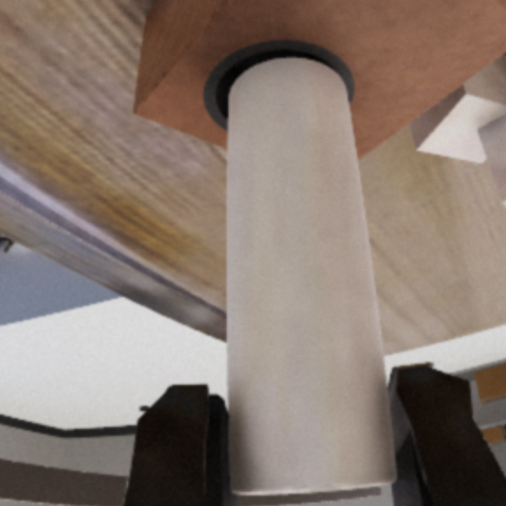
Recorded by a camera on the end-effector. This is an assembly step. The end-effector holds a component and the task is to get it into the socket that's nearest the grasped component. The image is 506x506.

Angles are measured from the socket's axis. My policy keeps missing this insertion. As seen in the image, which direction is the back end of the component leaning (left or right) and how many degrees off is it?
Left, 2 degrees

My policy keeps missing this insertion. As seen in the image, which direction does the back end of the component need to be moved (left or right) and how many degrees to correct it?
Right, 2 degrees

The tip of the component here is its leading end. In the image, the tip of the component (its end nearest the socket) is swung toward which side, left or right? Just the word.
right

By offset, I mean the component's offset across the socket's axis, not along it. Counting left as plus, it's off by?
-2.1 mm
